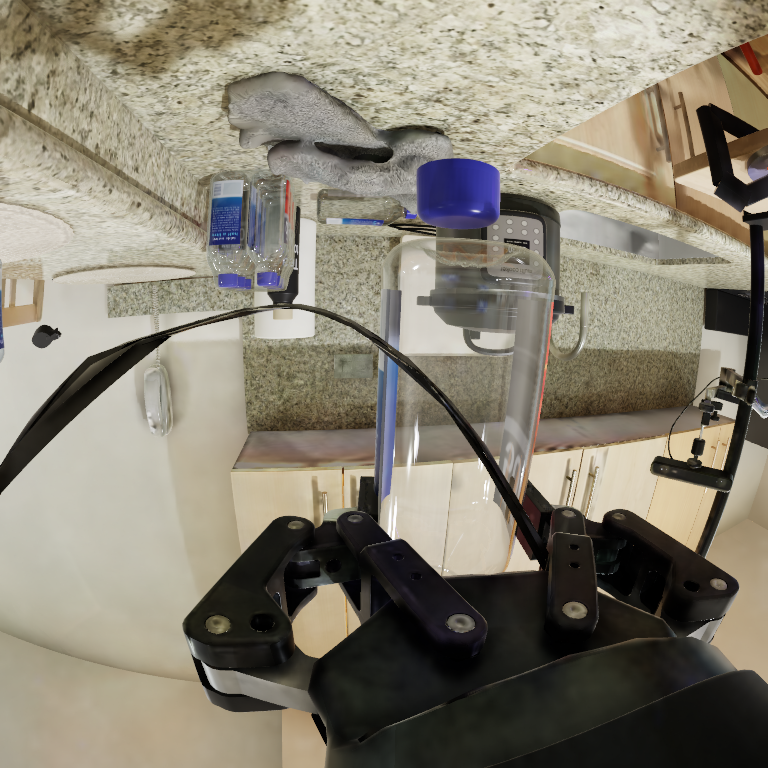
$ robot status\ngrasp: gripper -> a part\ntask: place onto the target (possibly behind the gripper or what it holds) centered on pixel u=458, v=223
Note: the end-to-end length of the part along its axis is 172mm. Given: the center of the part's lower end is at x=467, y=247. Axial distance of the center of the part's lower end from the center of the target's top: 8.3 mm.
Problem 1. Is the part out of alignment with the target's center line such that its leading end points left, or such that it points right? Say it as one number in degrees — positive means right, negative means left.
2

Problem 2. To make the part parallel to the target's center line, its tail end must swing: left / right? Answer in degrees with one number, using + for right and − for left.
2

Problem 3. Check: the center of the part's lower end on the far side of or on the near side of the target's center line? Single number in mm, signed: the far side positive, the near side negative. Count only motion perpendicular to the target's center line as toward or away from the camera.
4.5

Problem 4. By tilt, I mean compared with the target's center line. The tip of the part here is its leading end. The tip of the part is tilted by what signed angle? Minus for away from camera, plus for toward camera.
+2°

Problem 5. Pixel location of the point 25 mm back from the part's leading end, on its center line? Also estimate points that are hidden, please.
x=463, y=312

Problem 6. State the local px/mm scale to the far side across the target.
0.6

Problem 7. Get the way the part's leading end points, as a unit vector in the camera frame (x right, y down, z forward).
[0.04, -0.97, -0.24]

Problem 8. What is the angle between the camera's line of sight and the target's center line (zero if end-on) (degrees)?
77

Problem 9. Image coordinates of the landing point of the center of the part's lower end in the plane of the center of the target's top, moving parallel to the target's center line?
x=467, y=226

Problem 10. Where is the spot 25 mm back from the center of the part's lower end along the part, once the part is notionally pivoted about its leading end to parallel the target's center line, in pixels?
x=465, y=312
